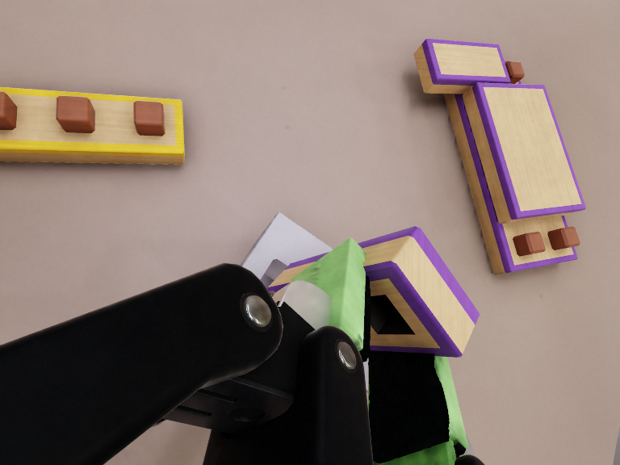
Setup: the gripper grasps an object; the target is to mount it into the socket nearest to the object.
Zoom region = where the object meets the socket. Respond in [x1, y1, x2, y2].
[140, 145, 460, 465]
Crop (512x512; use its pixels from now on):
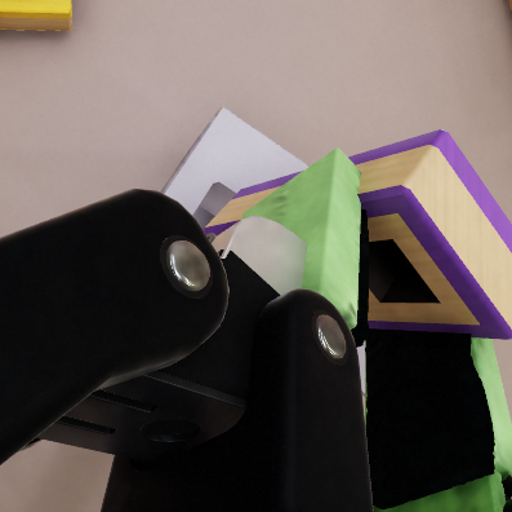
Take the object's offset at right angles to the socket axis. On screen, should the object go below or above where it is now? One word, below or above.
above
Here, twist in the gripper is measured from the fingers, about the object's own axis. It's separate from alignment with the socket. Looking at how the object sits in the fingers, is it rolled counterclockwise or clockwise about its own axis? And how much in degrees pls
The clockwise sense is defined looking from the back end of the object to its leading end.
8° clockwise
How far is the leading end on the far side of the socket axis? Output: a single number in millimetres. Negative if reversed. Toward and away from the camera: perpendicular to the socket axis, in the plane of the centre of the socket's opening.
-0.4
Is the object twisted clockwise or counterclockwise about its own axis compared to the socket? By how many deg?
13° clockwise
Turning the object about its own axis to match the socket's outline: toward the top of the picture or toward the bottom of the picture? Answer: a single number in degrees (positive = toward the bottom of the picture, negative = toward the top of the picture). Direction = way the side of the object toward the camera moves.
13
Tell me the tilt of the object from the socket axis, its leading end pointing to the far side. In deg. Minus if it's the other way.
-16
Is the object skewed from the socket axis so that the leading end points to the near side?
Yes
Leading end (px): (260, 257)
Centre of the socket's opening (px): (252, 246)
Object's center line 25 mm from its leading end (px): (325, 250)
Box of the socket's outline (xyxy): [175, 179, 322, 314]
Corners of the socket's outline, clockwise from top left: (215, 179), (322, 251), (288, 314), (175, 240)
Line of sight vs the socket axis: 16°
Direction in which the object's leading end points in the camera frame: [-0.56, 0.22, 0.80]
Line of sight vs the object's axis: 33°
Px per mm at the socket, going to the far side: 3.8
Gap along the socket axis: 7.5 mm
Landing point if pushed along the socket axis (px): (252, 258)
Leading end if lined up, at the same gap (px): (260, 244)
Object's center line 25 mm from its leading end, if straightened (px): (295, 251)
